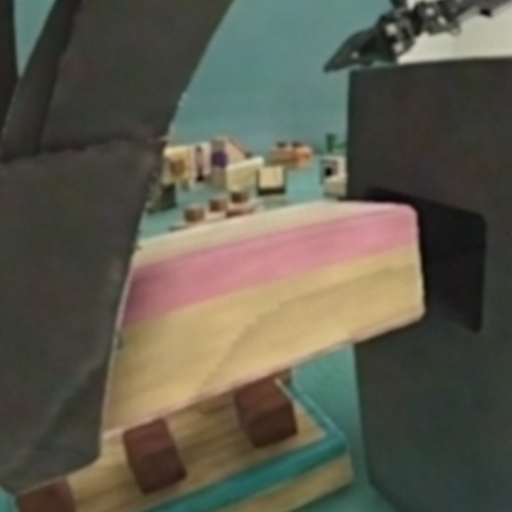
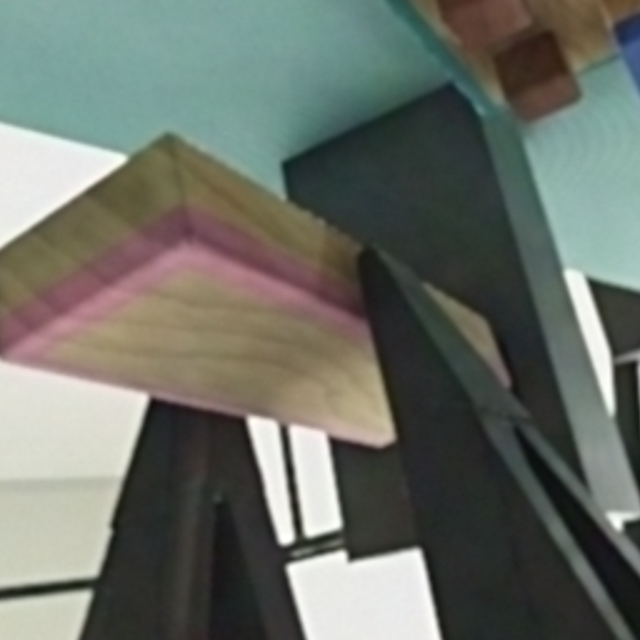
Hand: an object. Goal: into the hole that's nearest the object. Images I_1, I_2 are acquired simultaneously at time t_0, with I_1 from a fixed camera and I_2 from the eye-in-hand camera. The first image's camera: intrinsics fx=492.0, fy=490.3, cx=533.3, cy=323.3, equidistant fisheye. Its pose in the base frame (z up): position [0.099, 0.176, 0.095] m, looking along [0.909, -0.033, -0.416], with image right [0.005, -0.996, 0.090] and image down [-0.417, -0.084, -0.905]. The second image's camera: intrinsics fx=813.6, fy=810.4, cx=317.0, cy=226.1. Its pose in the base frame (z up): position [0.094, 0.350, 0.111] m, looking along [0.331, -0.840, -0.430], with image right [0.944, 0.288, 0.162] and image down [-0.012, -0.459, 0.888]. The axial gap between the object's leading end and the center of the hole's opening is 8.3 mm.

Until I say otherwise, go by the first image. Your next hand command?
Twist the object 7° clockwise, as seen from its back end. Shift the object 1.6 mm toward the bottom of the picture and 1.6 mm toward the viewer. Then slide it straight in.

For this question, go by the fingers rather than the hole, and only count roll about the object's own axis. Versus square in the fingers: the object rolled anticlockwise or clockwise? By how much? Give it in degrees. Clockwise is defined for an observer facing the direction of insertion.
Anticlockwise, 7°
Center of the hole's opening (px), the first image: [414, 250]
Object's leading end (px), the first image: [365, 251]
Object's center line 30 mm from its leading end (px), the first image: [182, 301]
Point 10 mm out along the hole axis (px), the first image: [362, 261]
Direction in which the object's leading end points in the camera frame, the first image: [0.65, -0.29, 0.70]
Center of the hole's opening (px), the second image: [437, 386]
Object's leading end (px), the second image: [431, 383]
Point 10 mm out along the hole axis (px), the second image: [418, 380]
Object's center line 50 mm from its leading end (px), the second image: [297, 331]
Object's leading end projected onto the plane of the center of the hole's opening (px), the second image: [447, 388]
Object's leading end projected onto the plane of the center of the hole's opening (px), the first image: [407, 242]
